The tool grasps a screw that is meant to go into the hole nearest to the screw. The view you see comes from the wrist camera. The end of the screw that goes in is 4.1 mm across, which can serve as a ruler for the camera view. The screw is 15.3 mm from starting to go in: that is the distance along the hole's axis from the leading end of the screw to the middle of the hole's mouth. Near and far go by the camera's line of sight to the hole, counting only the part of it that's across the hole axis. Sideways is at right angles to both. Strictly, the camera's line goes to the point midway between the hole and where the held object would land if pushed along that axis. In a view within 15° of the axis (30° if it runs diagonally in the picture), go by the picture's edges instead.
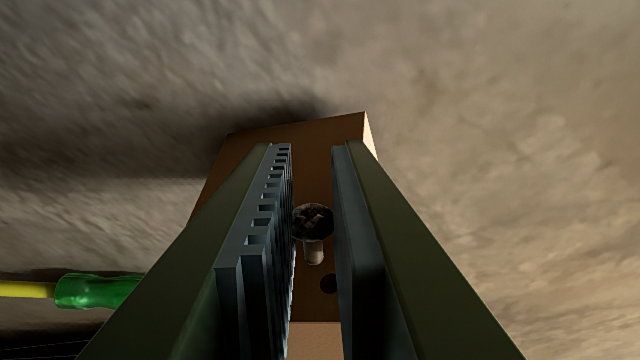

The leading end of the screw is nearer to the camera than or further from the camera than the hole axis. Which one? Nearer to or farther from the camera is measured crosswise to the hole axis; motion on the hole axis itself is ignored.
nearer
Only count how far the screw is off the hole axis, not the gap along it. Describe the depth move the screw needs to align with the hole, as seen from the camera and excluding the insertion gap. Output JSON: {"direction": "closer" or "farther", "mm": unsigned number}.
{"direction": "farther", "mm": 2}
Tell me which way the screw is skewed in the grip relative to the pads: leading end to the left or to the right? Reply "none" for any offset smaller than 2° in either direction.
none
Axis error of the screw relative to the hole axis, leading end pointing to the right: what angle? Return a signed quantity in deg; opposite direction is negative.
-16
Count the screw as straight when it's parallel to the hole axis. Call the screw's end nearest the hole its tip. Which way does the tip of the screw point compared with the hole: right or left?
Left
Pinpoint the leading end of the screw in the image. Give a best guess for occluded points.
(314, 258)
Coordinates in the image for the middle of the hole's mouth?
(330, 283)
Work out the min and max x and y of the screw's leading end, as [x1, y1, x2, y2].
[304, 251, 323, 266]
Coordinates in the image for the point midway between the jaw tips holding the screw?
(310, 197)
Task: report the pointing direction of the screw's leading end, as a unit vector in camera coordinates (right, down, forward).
[0.05, 0.80, 0.60]
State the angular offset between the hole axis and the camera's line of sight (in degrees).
33°
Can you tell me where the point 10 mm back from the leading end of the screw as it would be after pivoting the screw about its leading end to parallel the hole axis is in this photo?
(299, 232)
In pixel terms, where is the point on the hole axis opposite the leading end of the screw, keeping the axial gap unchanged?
(312, 249)
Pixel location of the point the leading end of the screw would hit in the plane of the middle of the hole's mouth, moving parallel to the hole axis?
(332, 291)
